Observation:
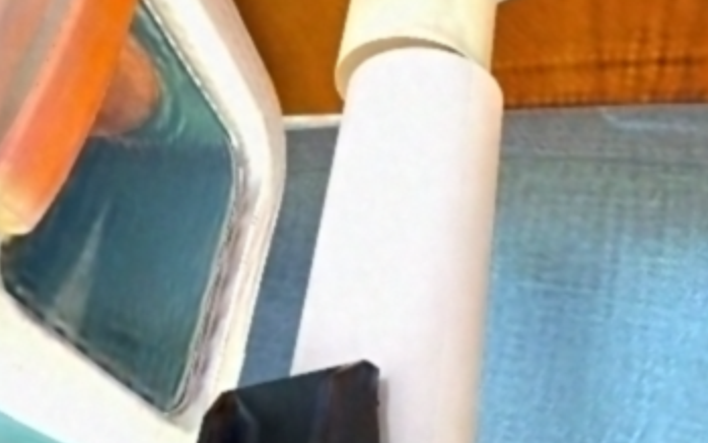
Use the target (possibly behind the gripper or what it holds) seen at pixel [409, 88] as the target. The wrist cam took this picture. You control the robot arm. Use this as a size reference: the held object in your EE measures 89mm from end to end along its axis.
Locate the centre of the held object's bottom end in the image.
(424, 96)
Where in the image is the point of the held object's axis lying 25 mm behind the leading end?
(408, 208)
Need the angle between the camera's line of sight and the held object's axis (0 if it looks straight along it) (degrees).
53 degrees
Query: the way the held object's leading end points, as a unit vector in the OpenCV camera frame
[0.19, -0.84, 0.50]
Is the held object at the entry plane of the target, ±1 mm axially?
yes
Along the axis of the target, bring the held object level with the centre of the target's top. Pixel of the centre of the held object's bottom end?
(424, 95)
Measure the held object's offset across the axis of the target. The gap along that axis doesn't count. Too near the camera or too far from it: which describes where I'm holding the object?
Too far from it.
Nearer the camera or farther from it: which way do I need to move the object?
Nearer the camera.
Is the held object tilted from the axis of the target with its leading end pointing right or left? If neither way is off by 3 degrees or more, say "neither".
neither
